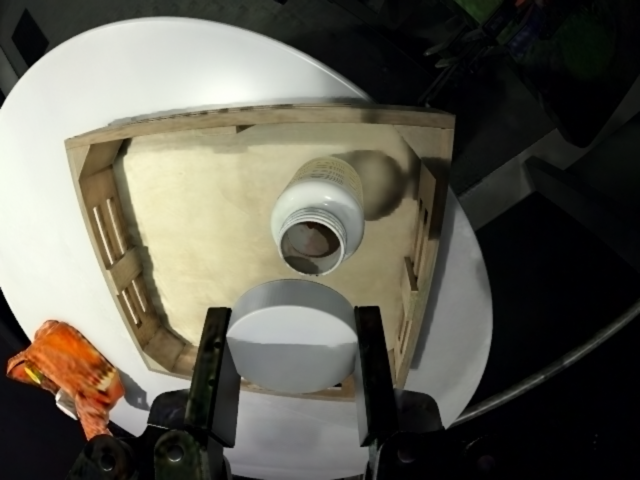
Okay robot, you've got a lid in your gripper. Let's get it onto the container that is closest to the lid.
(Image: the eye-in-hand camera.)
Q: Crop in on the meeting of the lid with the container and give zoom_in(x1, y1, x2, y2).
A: zoom_in(100, 100, 430, 430)
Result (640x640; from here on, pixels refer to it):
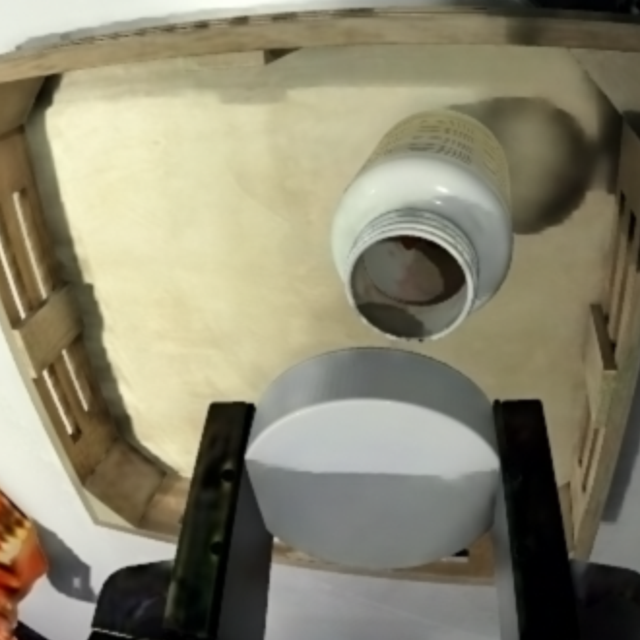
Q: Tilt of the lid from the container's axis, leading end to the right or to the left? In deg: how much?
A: left, 7.9°
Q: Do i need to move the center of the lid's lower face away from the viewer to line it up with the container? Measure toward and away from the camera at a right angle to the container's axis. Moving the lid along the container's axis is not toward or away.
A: yes
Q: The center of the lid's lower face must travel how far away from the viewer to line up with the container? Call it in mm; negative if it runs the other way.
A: 12.3
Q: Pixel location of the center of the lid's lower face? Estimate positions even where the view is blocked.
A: (375, 445)
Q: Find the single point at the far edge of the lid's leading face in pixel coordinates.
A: (356, 518)
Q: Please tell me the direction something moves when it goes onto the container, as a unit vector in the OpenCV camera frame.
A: [0.11, -0.47, 0.88]
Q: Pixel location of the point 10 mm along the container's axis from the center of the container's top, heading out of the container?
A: (402, 308)
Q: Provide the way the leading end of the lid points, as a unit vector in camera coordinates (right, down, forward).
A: [-0.03, -0.49, 0.87]
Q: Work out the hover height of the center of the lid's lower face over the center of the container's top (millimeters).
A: 70.2 mm
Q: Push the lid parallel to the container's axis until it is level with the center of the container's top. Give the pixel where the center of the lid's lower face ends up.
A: (425, 250)
